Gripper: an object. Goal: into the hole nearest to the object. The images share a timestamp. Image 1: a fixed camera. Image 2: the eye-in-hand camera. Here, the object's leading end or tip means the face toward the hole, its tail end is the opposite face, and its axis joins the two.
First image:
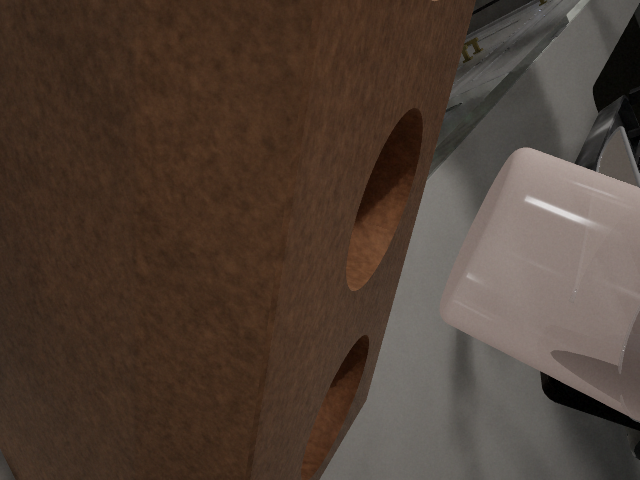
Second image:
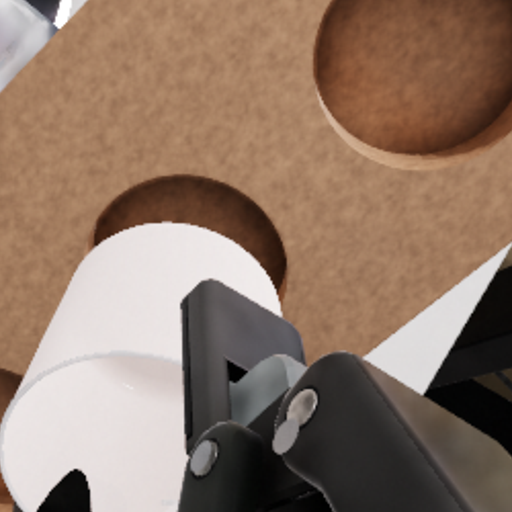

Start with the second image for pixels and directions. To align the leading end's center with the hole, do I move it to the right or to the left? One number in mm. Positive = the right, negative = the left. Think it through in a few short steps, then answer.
Leading end at (175, 311), hole at (184, 273)
Gap along the axis ≈ 22.0 mm
Pushed straight in, it lands at (184, 272)
Its miss has a component of 0.4 px to the left
Scale that way ≈ 4.41 px/mm
Offset = 0.4 / 4.41 = 0.1 mm
So: 0.1

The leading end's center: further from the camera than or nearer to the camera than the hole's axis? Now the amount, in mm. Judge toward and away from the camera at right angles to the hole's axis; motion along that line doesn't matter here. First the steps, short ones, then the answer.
The second image: leading end at (175, 311), hole at (184, 273)
The first image: leading end at (474, 231), hole at (387, 202)
Let g be the gap along the axis, d the offset away from the second image's camera, and s the offset to the right in the second image
s ≈ -0.1 mm
In the second image it looks 8.0 mm out along the axis: 0.38 g + 0.93 d = 8.0
In the first image it looks 21.4 mm out along the axis: 0.98 g + 0.19 d + 0.12 s = 21.4
Solving: g = 21.9 mm, d = -0.4 mm
So: 0.4 mm nearer

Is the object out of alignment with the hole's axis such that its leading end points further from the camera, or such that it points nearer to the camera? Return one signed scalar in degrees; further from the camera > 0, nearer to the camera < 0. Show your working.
Leading end at (175, 311)
30 mm back along its center line: (154, 402)
If it were straight, that would be at (158, 379)
The difference has a component of 24.6 px further from the camera
At about 4.88 px/mm, that's 24.6 / 4.88 = 5.0 mm
Its tail end leans asin(5.0 / 30) = 10° that way, so its leading end points nearer to the camera
So: -10
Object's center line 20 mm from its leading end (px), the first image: (557, 267)
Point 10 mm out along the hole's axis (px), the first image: (425, 215)
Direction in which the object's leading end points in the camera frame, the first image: [-0.90, -0.41, 0.15]
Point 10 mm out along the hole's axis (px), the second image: (180, 290)
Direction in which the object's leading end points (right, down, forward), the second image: [0.12, -0.53, 0.84]
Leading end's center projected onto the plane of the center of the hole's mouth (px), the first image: (387, 201)
